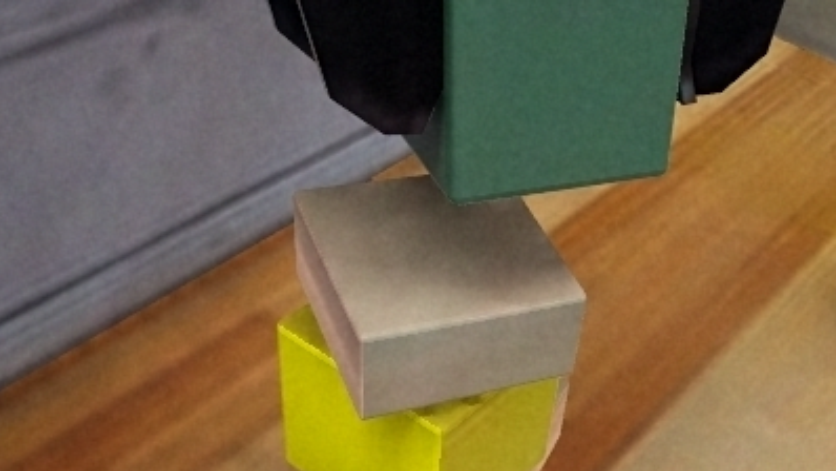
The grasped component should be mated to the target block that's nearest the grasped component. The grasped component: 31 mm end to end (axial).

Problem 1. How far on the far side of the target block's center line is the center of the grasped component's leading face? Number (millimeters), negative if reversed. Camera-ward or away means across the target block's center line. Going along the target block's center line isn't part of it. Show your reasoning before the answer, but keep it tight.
Bottom at (515, 138), target block at (438, 241)
Gap along the axis ≈ 14.0 mm
Pushed straight on, it lands at (505, 229)
Its miss has a component of 18.9 px away from the camera
Scale that way ≈ 4.73 px/mm
Offset = 18.9 / 4.73 = 4.0 mm
=> 4.0
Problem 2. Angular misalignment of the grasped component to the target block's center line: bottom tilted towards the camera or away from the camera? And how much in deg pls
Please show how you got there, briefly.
If it were straight, the grasped component would be seen about 58° from end-on
It's seen about 65° from end-on
Its rear end leans 65 - 58 = 7° away from the camera, so its bottom points towards the camera
=> towards, 7°
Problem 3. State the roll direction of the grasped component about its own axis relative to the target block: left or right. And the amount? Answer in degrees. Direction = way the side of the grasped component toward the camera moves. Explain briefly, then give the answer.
Across its bottom, its midline runs from (407, 151) to (615, 126)
Matched to the target block, that would run from (407, 151) to (614, 126)
So it's rolled about 1° left
=> left, 1°
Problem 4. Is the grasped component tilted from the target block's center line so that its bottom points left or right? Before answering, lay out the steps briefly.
Bottom at (515, 138)
10 mm back along its center line: (518, 59)
If it were straight, that would be at (524, 64)
The difference has a component of 6.3 px left
At about 8.68 px/mm, that's 6.3 / 8.68 = 0.7 mm
Its rear end leans asin(0.7 / 10) = 4° that way, so its bottom points right
=> right
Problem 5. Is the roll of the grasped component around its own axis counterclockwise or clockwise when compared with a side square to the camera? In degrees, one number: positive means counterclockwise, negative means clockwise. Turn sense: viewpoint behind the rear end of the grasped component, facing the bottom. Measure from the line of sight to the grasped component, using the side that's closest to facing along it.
23
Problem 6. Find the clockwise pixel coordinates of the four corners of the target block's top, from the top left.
(289, 188), (502, 162), (591, 296), (358, 340)
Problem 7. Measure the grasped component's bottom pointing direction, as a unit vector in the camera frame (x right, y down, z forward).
[-0.11, 0.80, 0.59]
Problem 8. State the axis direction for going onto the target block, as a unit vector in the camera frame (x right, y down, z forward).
[-0.19, 0.71, 0.68]
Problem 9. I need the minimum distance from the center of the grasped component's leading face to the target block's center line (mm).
9.3 mm
